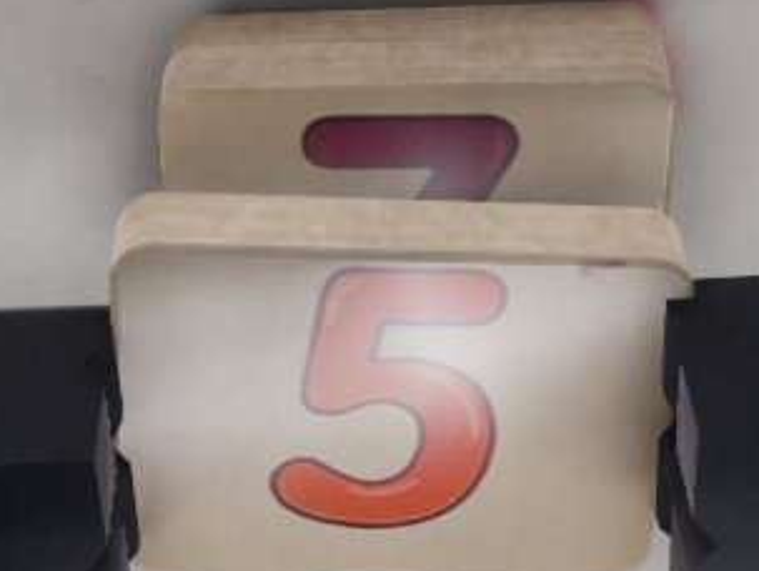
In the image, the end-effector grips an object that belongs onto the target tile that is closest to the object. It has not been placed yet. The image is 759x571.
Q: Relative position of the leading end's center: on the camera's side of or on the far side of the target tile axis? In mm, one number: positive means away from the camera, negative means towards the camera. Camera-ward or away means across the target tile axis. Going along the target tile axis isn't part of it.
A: 0.0

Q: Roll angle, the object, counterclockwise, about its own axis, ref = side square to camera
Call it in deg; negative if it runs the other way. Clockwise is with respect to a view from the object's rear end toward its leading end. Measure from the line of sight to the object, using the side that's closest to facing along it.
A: -6.0

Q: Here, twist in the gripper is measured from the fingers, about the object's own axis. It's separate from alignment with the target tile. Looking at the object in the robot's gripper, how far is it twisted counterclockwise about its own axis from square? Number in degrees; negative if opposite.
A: -5.4

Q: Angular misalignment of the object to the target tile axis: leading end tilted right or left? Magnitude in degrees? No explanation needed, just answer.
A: 0.4 deg left

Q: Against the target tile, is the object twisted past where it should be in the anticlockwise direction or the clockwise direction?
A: clockwise

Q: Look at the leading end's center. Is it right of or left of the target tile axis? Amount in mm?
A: 2.4 mm left

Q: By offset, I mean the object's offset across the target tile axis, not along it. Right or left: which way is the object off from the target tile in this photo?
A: It's off to the left.
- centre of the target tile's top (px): (418, 253)
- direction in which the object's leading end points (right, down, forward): [-0.03, -0.54, 0.84]
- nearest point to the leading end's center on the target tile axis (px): (426, 373)
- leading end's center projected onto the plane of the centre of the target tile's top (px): (384, 255)
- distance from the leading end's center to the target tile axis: 2.4 mm
